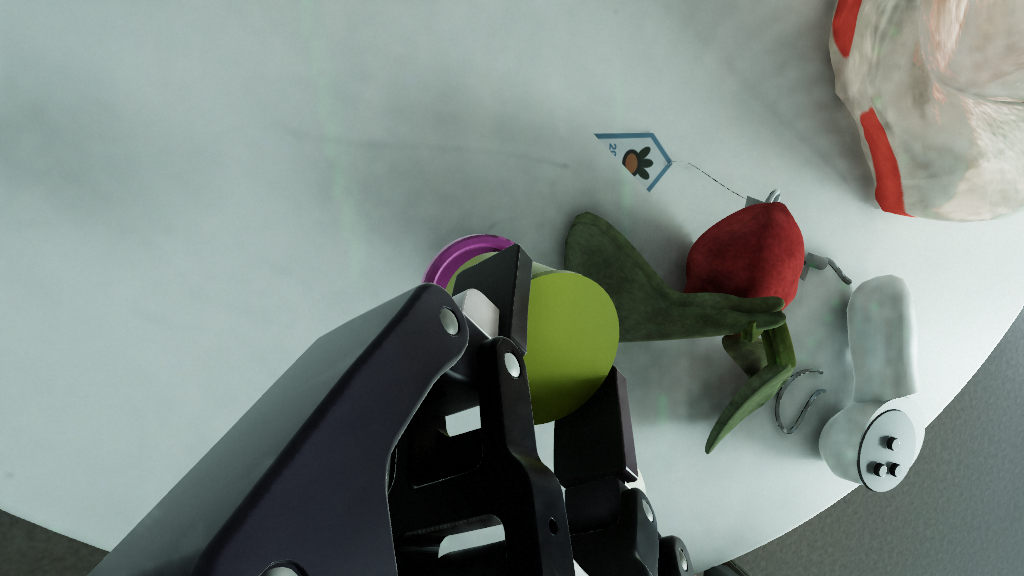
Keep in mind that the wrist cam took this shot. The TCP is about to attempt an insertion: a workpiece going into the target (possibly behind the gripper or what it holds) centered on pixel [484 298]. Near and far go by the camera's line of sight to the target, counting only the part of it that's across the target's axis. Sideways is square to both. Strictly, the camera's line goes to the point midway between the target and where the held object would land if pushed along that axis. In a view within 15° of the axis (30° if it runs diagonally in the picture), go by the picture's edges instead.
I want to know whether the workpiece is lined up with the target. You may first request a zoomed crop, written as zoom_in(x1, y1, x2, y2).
zoom_in(330, 210, 580, 460)
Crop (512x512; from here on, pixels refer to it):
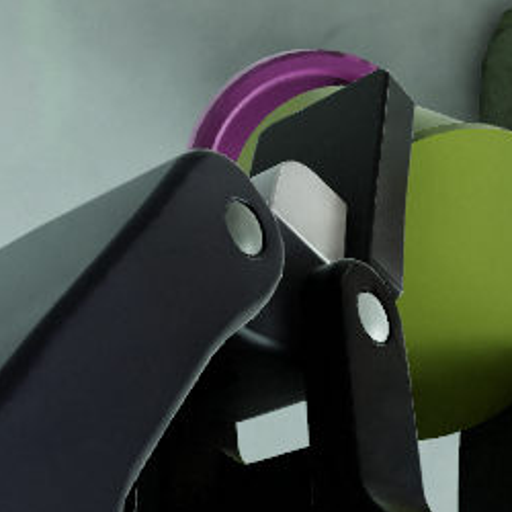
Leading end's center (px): [326, 184]
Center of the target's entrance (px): [316, 181]
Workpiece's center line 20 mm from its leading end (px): [372, 223]
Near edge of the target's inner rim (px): [220, 131]
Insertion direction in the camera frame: [-0.38, -0.16, 0.91]
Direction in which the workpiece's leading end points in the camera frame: [-0.41, -0.30, 0.86]
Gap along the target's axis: 12.3 mm
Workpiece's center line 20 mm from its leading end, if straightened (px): [369, 206]
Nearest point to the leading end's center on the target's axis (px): [339, 193]
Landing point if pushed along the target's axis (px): [304, 173]
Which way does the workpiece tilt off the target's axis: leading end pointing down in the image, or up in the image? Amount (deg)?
6° up
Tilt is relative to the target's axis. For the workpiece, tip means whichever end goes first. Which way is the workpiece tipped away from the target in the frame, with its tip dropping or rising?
rising
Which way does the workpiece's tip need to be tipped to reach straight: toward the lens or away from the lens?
Away from the lens, by 6°.
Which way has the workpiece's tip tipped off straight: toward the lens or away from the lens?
Toward the lens, by 6°.
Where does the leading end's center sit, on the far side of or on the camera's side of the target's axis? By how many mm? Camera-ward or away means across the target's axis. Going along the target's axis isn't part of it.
3.0 mm to the camera's side
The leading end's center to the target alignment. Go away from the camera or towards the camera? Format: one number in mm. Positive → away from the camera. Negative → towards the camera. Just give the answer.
3.0
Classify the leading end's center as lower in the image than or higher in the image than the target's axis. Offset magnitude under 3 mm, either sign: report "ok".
ok
